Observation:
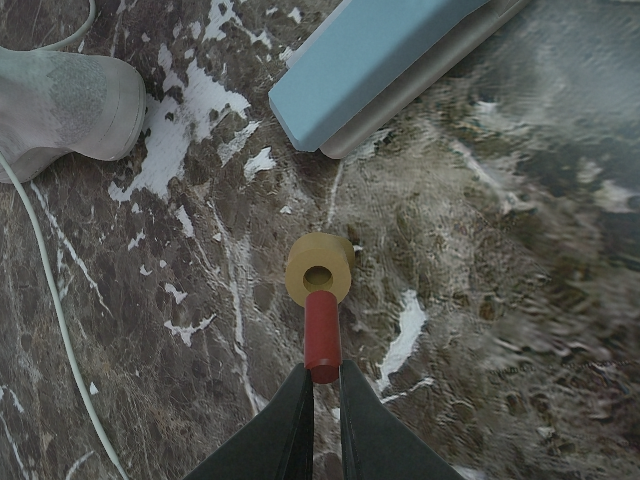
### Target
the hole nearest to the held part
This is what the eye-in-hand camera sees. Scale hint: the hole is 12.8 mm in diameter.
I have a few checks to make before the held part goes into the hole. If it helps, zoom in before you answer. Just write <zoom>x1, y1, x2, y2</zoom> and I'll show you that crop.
<zoom>230, 240, 390, 400</zoom>
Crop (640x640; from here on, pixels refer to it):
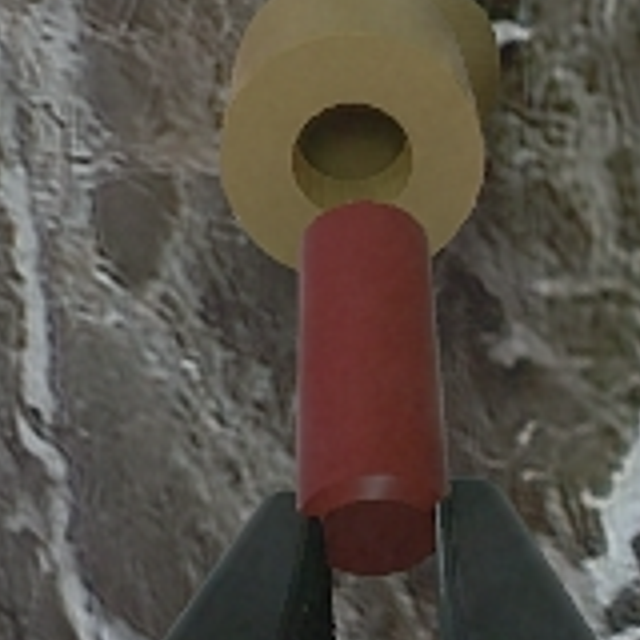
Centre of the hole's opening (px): [352, 160]
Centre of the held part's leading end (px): [364, 240]
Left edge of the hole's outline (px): [291, 163]
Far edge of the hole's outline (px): [355, 217]
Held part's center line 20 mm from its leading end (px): [370, 412]
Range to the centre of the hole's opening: 16.7 cm
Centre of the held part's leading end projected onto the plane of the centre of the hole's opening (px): [359, 158]
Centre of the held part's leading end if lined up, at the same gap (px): [356, 242]
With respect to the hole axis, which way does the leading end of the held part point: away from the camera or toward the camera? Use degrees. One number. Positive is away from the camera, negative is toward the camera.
-21
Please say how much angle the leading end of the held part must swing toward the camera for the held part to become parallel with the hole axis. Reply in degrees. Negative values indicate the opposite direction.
-21
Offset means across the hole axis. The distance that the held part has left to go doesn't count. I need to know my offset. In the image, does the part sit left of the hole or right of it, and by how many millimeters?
Right of it, 0.8 mm
